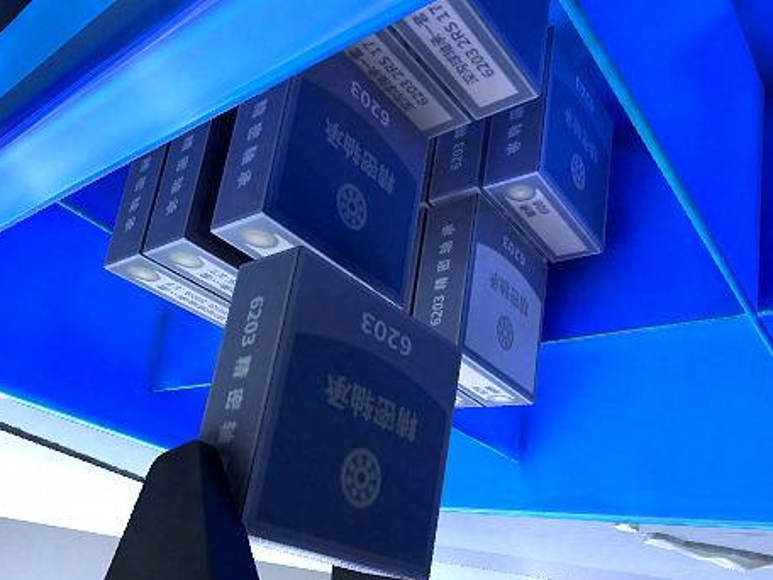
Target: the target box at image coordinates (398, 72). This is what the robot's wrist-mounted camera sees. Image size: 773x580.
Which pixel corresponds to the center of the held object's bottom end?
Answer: [358, 309]

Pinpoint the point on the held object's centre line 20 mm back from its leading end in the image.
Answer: [339, 412]

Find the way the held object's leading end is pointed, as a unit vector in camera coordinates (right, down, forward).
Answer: [0.19, -0.95, 0.25]

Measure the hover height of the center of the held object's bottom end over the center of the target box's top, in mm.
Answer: 58.9 mm

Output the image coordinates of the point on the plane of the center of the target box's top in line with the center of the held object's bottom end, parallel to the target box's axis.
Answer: [403, 45]

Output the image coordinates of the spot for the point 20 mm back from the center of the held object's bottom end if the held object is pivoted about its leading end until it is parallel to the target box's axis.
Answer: [341, 412]

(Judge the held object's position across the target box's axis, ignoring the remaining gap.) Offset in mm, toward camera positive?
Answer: 7.5 mm

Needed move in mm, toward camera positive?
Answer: -7.5 mm

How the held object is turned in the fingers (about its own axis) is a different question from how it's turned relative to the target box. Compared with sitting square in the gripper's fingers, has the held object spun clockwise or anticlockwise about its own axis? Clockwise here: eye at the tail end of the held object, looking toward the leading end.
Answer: anticlockwise

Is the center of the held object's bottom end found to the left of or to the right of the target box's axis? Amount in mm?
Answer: right, 0.1 mm

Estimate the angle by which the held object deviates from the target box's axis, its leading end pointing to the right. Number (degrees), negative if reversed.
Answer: 1

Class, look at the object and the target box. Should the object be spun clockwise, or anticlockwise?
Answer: clockwise

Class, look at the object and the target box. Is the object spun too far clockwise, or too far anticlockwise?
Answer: anticlockwise

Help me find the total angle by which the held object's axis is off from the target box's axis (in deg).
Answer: 1°
